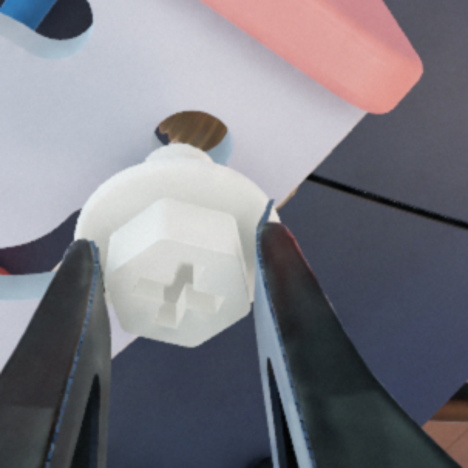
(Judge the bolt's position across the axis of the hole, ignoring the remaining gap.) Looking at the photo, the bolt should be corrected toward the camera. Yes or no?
Yes
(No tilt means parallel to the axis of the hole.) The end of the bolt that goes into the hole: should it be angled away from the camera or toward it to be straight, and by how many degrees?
Toward the camera, 3°
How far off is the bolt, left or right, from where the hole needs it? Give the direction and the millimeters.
2.8 mm left
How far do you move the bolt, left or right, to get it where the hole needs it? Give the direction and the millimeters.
2.8 mm right
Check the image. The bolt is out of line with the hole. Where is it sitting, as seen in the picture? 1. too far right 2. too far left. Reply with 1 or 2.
2
